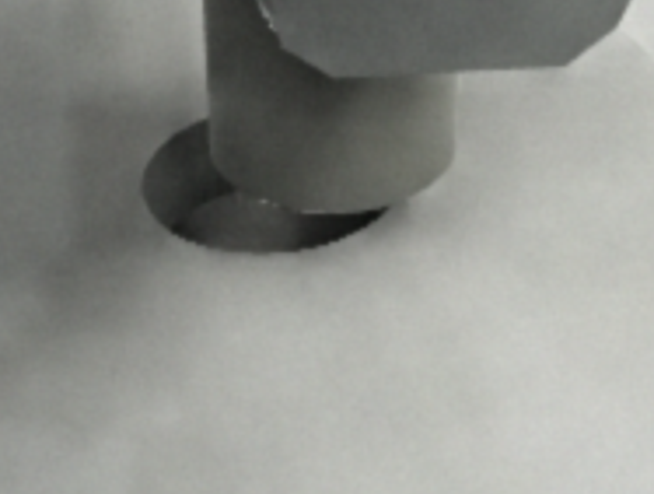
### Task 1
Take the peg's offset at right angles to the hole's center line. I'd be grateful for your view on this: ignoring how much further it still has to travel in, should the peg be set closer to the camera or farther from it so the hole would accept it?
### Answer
farther
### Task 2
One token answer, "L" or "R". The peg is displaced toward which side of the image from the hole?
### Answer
R
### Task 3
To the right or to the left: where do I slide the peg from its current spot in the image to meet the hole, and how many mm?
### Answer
To the left, 4.0 mm
